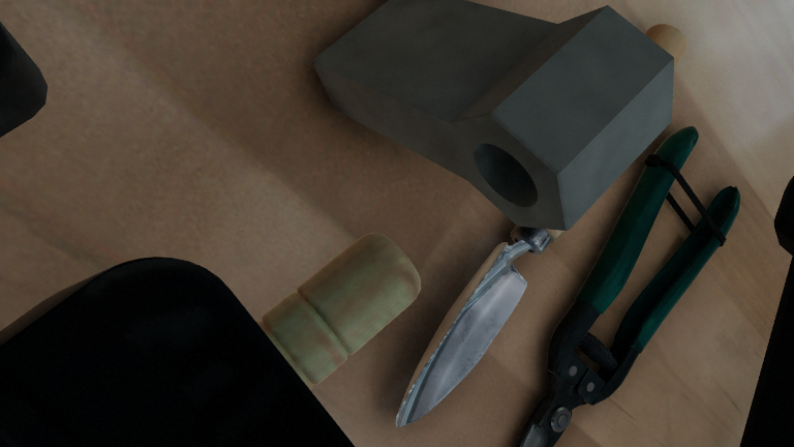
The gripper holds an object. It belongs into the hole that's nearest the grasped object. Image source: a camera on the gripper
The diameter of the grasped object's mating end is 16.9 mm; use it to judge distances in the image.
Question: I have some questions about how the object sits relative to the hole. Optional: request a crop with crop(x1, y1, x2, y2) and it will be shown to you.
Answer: crop(300, 20, 650, 370)
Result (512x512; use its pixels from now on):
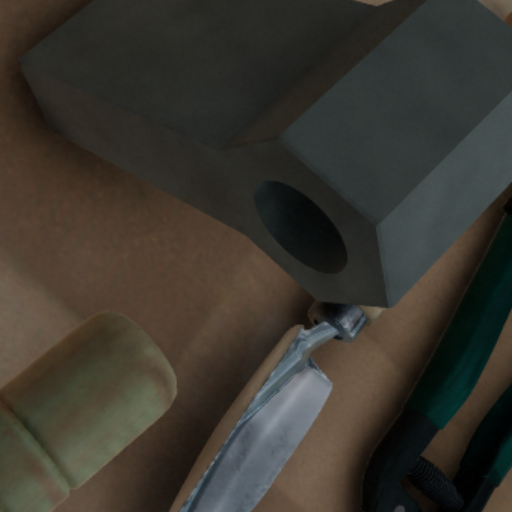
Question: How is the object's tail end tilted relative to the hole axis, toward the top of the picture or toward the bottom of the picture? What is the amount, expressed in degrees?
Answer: up, 4 degrees
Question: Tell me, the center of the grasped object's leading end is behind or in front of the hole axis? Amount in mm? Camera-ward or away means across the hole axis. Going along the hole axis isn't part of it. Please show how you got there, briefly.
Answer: Leading end at (148, 346), hole at (299, 228)
Gap along the axis ≈ 31.0 mm
Pushed straight in, it lands at (293, 207)
Its miss has a component of 10.0 px toward the viewer
Scale that way ≈ 3.02 px/mm
Offset = 10.0 / 3.02 = 3.3 mm
Answer: in front, 3.3 mm
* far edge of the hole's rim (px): (280, 245)
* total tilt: 4 degrees
